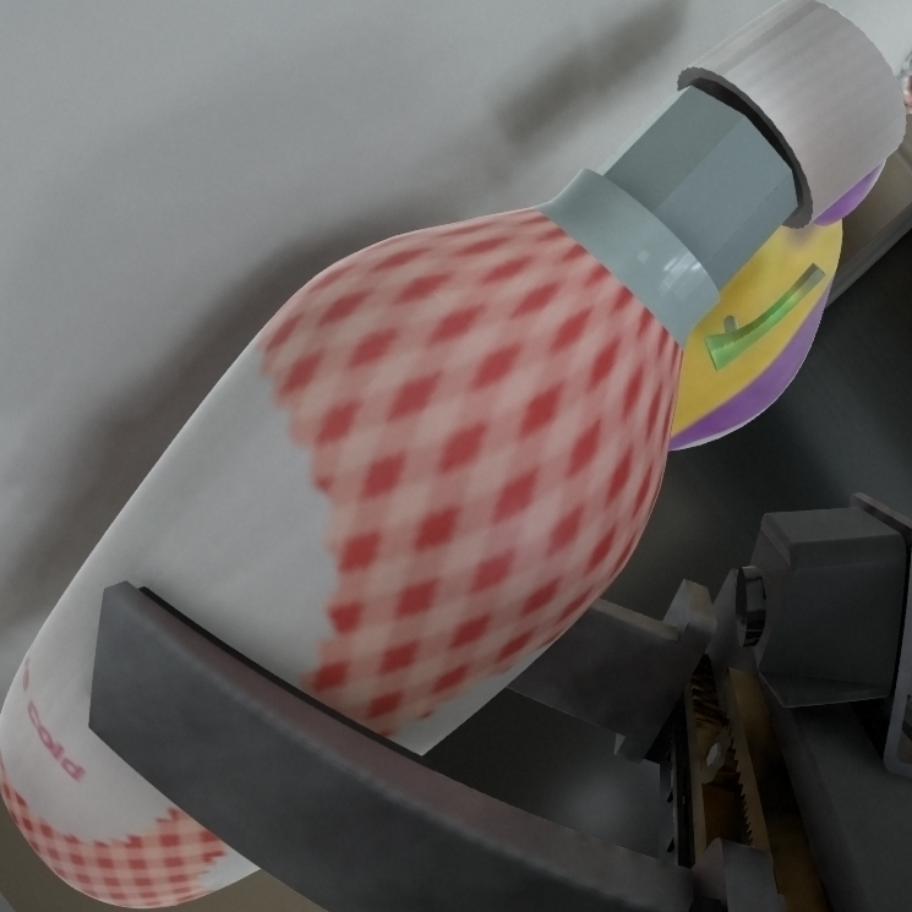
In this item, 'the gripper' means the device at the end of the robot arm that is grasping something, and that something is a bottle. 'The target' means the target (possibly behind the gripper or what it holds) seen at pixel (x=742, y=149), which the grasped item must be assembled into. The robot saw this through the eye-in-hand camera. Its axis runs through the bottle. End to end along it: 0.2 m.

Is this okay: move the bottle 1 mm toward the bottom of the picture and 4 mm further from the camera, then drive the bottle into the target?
Not yet. Tilt the bottle's rear end 8 deg toward the top of the picture, pivoting on its leading end. Then make that move, and push it straight in.
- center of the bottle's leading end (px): (734, 148)
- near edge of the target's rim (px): (771, 128)
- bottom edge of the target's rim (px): (794, 218)
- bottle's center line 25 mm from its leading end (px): (620, 266)
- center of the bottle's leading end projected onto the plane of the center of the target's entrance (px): (745, 139)
